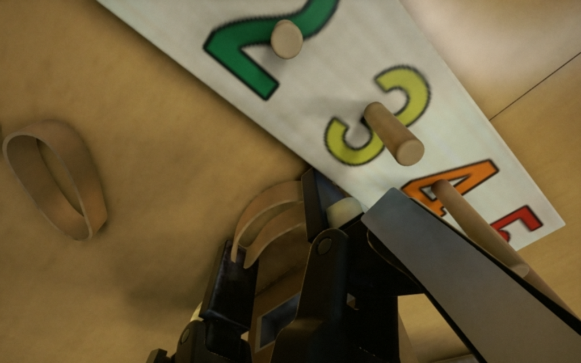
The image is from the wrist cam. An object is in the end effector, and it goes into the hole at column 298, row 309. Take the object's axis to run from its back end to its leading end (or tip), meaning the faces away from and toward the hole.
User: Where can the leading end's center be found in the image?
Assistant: (282, 232)

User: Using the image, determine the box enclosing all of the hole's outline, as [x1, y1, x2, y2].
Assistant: [259, 268, 346, 348]

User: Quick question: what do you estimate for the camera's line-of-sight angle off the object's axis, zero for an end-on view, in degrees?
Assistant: 60 degrees

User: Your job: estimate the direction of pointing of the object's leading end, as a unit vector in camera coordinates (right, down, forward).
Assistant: [0.71, 0.57, 0.41]

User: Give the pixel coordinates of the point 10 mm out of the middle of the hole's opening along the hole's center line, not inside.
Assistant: (284, 302)

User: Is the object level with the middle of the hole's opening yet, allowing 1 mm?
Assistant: no

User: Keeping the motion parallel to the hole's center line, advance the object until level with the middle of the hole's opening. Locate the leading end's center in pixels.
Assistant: (330, 265)

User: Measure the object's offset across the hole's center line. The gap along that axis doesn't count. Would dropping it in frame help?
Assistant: Yes

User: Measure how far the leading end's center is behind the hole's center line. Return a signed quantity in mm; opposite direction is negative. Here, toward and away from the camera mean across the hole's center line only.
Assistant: -7
